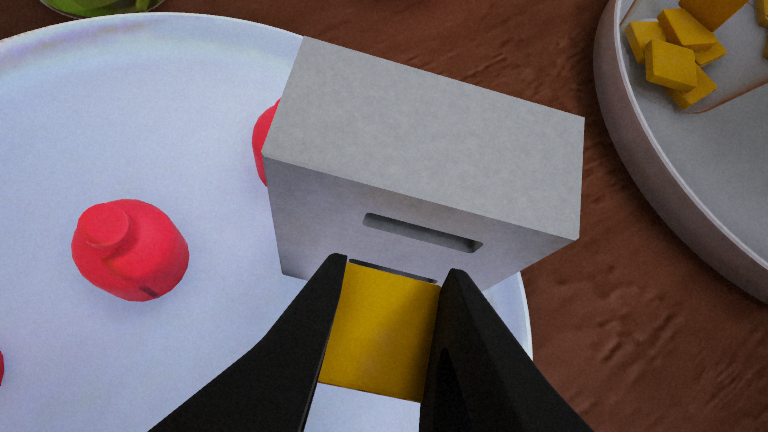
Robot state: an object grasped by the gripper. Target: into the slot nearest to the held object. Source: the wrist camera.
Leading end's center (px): (391, 274)
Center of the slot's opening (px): (421, 233)
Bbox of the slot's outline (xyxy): [361, 211, 485, 254]
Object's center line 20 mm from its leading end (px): (371, 376)
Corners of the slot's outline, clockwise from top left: (366, 211), (485, 243), (472, 254), (361, 225)
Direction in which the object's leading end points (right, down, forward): [0.19, -0.93, 0.32]
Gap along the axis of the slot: 1.02 cm
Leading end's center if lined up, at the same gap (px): (412, 279)
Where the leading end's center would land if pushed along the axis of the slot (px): (401, 229)

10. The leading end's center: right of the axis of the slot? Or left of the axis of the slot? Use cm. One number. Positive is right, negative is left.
-0.45

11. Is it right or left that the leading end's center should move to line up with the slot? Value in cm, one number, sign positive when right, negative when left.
0.45

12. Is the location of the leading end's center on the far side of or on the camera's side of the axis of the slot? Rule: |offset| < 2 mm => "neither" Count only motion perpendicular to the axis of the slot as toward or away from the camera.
neither

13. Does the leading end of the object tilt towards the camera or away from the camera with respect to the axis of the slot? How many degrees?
Towards, 4°

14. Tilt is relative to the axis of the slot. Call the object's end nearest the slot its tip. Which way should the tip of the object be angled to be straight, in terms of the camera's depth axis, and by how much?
Away from the camera, 4°

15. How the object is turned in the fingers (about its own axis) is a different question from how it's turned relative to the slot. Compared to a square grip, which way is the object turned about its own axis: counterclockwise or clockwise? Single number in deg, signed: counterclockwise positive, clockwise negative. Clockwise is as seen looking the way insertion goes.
-6

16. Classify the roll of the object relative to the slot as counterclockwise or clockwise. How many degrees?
Clockwise, 6°

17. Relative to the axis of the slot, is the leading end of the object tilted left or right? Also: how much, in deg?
Left, 1°
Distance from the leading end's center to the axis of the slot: 0.45 cm
